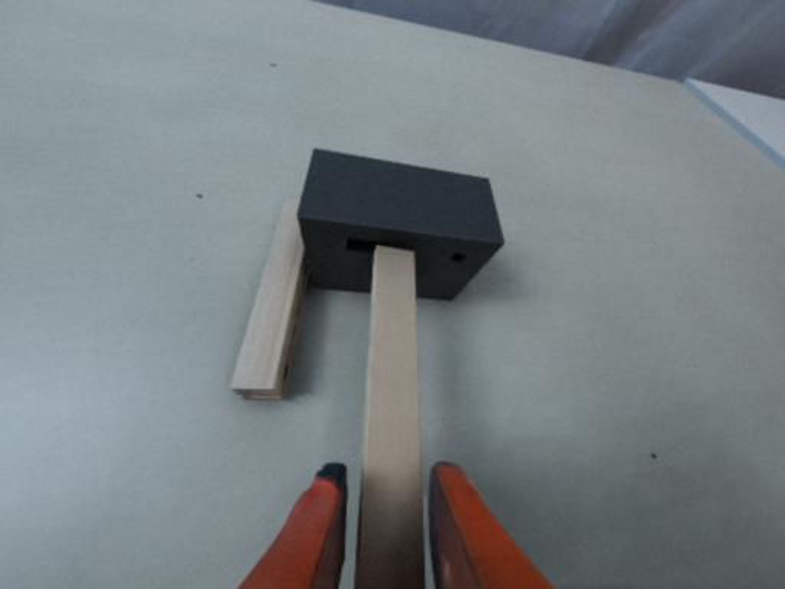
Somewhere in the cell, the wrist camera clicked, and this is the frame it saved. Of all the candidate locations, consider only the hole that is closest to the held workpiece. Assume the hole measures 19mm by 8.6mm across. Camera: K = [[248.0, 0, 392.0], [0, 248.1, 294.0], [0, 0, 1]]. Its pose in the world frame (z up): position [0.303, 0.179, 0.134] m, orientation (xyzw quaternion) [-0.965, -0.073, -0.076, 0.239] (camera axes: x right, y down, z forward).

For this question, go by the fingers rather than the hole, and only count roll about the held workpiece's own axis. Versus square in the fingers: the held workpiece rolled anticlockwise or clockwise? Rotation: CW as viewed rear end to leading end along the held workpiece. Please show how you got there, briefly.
Across its leading end, its midline runs from (375, 248) to (412, 255)
Square in the fingers, that would run from (374, 251) to (413, 252)
So it's rolled about 11° clockwise
Answer: clockwise
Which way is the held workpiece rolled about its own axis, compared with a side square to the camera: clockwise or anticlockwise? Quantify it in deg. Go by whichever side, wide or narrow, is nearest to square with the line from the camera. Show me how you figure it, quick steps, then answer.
Across its leading end, its midline runs from (375, 248) to (412, 255)
Square to the camera, that would run from (374, 251) to (413, 252)
So it's rolled about 14° clockwise
Answer: clockwise, 14°
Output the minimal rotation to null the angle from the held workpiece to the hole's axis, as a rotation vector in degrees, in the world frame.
[0, 0, 0]
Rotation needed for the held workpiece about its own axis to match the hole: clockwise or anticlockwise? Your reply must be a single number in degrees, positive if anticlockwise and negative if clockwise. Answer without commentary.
4
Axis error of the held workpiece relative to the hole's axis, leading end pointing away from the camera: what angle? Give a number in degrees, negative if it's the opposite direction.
0
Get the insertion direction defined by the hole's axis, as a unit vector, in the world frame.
[-0.10, 1.00, 0.00]
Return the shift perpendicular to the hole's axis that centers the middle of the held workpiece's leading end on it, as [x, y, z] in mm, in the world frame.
[-11.8, -1.1, -1.8]
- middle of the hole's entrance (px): (367, 246)
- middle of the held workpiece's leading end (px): (394, 252)
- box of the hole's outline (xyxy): [345, 237, 390, 254]
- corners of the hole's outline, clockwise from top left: (345, 237), (390, 243), (386, 254), (345, 250)
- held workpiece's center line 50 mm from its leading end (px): (392, 368)
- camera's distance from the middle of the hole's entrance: 11.3 cm
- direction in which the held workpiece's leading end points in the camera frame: [0.02, -0.89, 0.46]
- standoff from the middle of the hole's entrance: 2.6 mm
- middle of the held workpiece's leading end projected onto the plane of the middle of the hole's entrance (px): (394, 247)
